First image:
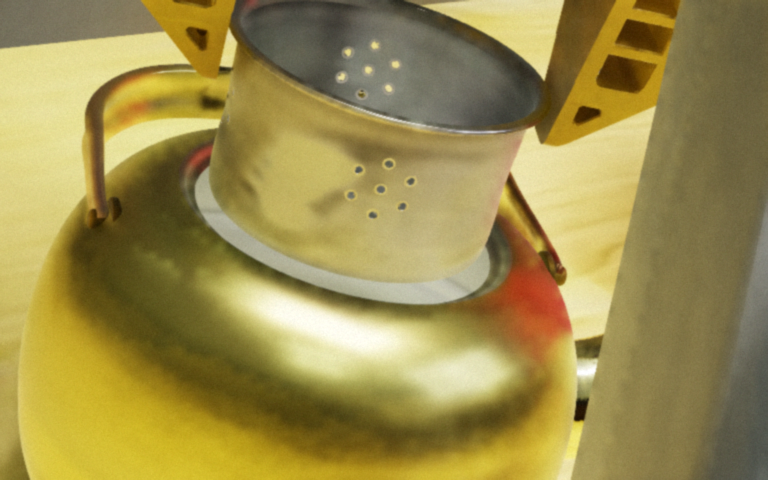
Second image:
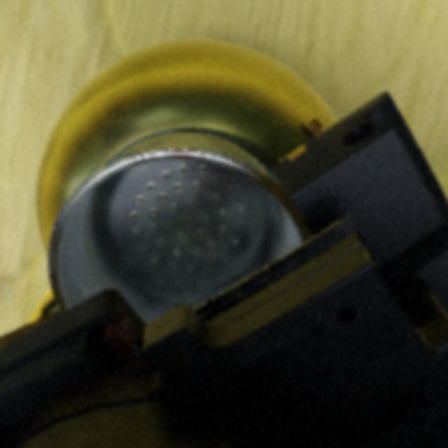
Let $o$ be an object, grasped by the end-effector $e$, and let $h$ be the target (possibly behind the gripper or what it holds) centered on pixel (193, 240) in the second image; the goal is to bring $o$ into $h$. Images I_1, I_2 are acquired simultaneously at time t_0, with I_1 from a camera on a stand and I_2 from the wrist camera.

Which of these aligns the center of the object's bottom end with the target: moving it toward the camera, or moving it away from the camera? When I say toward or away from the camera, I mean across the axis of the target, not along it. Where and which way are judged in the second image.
Away

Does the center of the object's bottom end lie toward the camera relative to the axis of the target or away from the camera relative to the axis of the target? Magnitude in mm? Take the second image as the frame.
Toward, 7 mm

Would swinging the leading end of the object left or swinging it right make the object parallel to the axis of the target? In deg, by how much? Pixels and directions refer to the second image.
Right, 0.4°
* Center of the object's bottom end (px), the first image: (342, 220)
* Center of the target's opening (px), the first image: (348, 214)
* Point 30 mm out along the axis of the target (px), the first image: (382, 99)
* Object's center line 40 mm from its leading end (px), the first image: (388, 64)
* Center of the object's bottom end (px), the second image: (186, 222)
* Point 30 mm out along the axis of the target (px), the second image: (190, 278)
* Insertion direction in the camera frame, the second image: [0.04, -0.14, 0.99]
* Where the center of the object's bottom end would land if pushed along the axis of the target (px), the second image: (186, 220)
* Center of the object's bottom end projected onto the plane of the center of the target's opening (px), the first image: (340, 227)

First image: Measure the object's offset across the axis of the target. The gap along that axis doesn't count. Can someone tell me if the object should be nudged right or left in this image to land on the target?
It should be nudged right.
